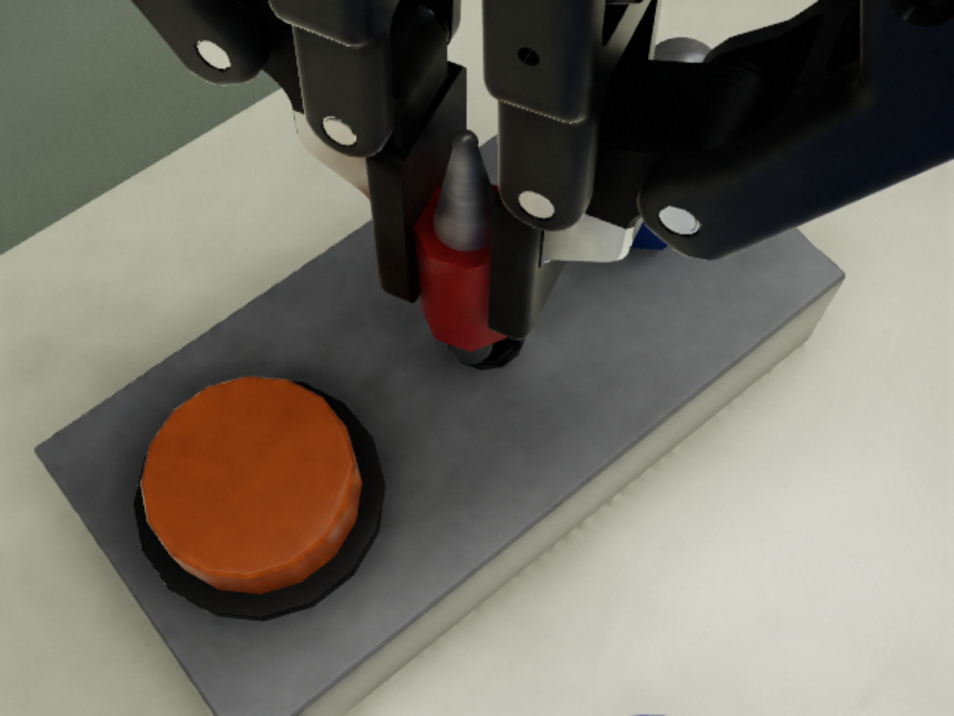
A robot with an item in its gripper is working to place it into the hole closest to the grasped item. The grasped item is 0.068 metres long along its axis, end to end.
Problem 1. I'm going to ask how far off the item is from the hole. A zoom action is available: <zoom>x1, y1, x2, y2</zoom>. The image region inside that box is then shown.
<zoom>380, 270, 560, 450</zoom>
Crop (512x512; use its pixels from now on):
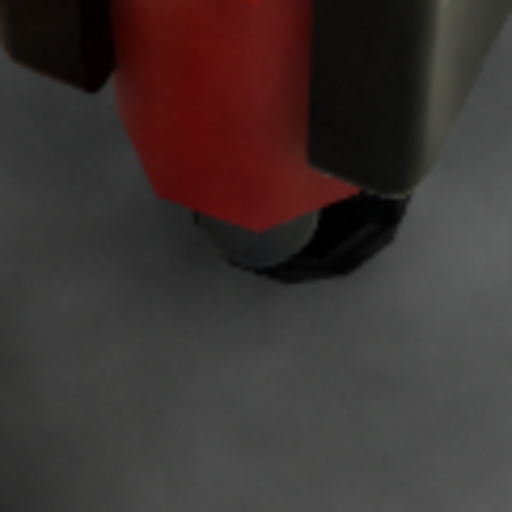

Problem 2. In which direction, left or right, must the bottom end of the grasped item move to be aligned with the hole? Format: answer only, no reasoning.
right

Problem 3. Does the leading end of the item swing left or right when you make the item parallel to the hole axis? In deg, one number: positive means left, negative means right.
0

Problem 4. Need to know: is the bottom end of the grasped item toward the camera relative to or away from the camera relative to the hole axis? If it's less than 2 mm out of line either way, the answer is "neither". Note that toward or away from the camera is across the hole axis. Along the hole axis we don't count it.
toward
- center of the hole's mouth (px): (299, 181)
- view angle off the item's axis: 26 deg
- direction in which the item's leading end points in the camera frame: [0.01, 0.43, 0.90]
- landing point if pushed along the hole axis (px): (259, 244)
